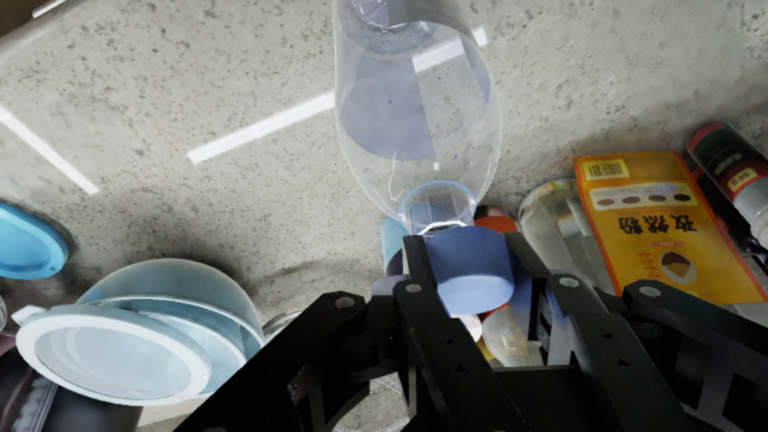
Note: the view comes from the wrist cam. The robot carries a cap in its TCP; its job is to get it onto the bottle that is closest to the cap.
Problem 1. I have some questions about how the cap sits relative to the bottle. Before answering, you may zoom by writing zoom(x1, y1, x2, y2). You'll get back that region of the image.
zoom(390, 210, 540, 360)
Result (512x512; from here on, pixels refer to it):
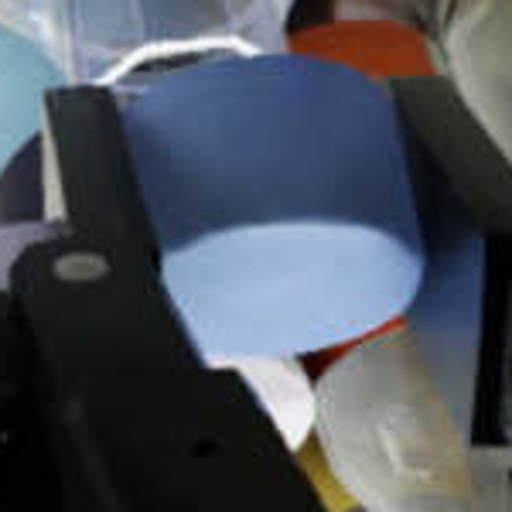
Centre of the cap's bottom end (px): (249, 137)
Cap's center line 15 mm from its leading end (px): (269, 264)
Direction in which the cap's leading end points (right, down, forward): [-0.03, -0.79, 0.61]
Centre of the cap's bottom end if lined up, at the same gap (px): (193, 148)
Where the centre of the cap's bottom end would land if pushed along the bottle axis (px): (240, 103)
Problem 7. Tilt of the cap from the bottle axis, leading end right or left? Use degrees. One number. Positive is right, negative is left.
4.2
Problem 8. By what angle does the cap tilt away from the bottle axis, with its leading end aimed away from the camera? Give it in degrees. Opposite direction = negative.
-6.5
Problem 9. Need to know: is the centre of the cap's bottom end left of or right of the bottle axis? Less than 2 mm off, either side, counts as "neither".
Right
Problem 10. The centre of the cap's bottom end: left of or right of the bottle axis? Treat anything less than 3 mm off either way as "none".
Right
